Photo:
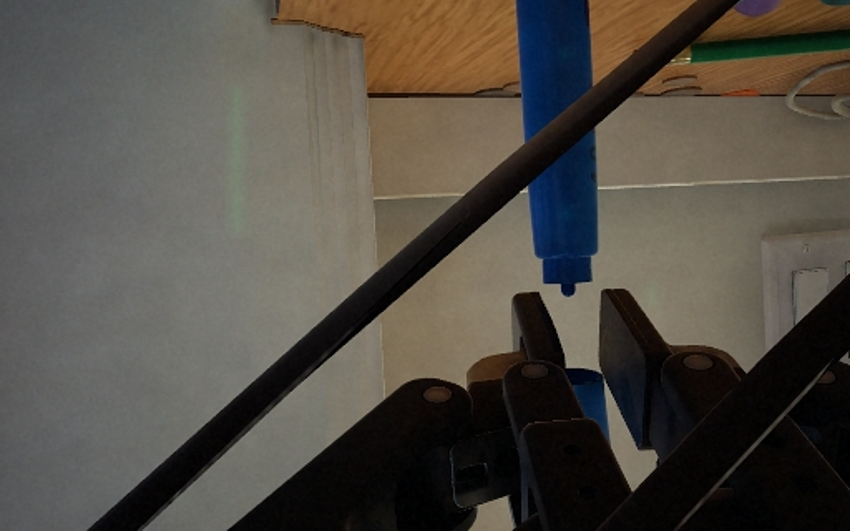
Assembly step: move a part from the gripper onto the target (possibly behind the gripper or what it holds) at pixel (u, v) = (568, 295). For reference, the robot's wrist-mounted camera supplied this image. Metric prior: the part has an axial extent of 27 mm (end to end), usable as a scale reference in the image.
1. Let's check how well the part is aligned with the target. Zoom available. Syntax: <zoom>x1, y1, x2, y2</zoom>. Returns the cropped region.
<zoom>490, 230, 660, 400</zoom>
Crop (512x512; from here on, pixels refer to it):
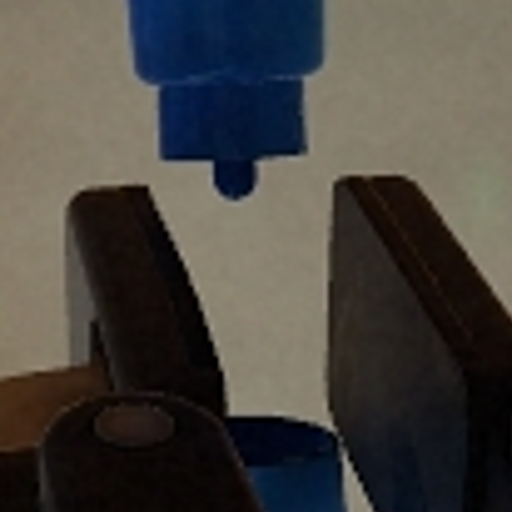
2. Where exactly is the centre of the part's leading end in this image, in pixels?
[248, 437]
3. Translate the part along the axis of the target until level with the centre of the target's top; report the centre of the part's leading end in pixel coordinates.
[235, 205]
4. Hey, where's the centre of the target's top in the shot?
[236, 196]
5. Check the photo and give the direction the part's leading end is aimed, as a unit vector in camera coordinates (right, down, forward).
[-0.05, -0.99, -0.12]
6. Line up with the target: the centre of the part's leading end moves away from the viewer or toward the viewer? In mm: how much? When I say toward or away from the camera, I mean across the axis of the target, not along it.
Unclear from this view: somewhere between 2.0 mm toward and 20.0 mm away. I'd look again from closer, or from another side.
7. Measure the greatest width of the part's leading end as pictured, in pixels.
183 px
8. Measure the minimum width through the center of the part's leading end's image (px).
51 px
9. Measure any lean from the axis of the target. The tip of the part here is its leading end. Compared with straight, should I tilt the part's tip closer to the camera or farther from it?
Farther from the camera.
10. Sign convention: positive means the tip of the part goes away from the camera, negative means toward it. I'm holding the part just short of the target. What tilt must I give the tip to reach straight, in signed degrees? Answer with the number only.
5
